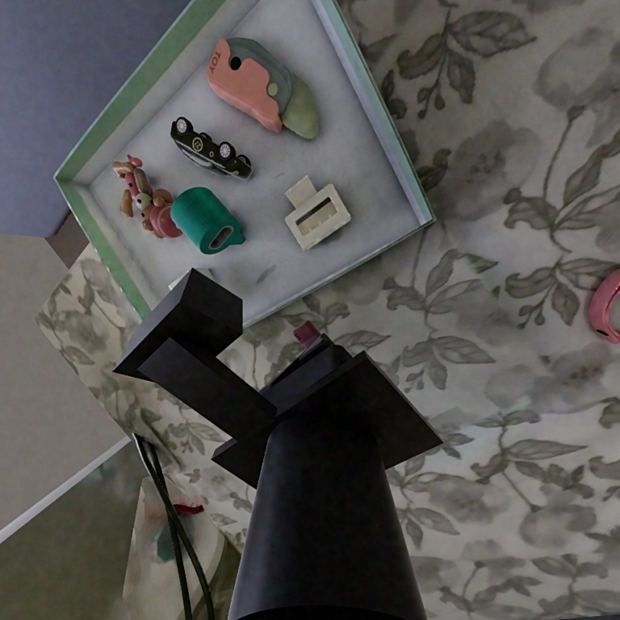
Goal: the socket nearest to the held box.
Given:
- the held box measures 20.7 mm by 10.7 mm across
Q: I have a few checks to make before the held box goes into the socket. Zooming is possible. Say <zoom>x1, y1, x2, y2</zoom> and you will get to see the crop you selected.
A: <zoom>170, 180, 370, 380</zoom>
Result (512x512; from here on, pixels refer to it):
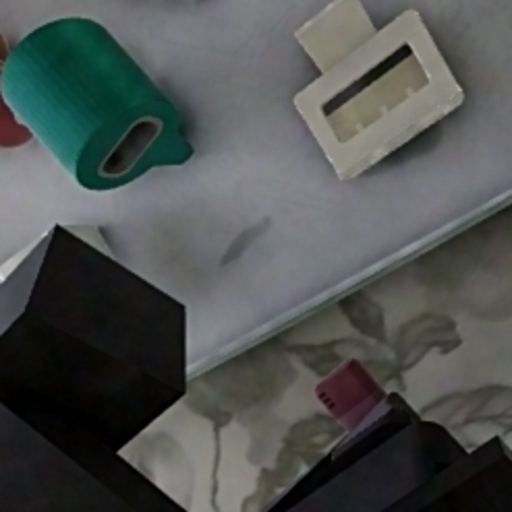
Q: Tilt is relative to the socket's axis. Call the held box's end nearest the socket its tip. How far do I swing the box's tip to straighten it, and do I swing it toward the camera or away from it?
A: 5°, away from the camera
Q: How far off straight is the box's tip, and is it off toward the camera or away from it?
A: 5°, toward the camera
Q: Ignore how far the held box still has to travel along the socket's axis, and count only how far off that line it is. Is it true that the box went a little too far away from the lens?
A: Yes
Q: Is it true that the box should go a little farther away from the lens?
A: No
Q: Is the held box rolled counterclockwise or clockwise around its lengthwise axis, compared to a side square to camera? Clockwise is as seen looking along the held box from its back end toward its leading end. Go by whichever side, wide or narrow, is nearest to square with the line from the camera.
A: Counterclockwise
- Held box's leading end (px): [331, 372]
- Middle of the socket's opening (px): [130, 148]
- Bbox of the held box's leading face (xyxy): [311, 355, 352, 389]
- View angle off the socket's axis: 63 degrees
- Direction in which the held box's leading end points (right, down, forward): [-0.65, -0.75, -0.11]
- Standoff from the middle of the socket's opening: 103.1 mm
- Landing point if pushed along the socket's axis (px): [141, 160]
